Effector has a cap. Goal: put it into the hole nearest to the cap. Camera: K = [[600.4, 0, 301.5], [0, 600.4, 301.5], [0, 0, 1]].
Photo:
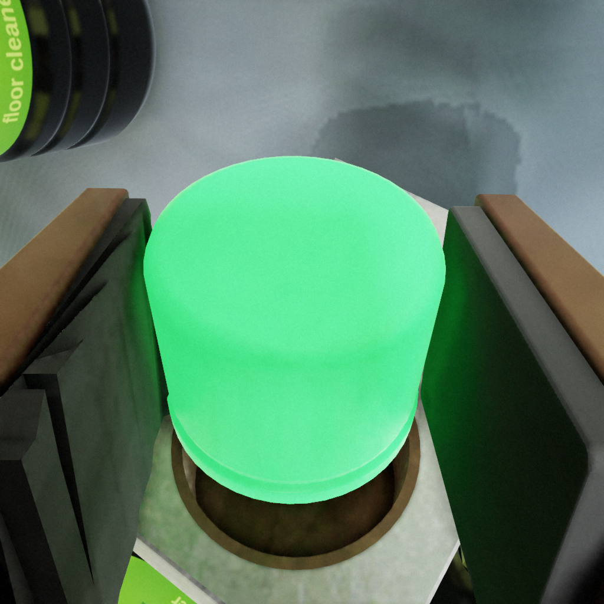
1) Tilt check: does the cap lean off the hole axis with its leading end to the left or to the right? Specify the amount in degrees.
left, 0.1 deg
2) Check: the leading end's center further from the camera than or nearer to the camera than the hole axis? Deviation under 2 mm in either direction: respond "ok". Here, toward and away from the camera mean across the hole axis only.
ok
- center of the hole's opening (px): (296, 437)
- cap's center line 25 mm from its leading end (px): (295, 238)
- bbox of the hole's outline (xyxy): [181, 342, 409, 556]
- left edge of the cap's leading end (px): (171, 385)
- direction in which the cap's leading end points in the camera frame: [-0.02, 0.66, 0.75]
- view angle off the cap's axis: 33.5 deg
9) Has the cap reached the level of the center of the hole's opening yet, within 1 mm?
no
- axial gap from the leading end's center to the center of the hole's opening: 15.6 mm
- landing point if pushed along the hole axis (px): (292, 438)
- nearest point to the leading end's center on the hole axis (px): (297, 386)
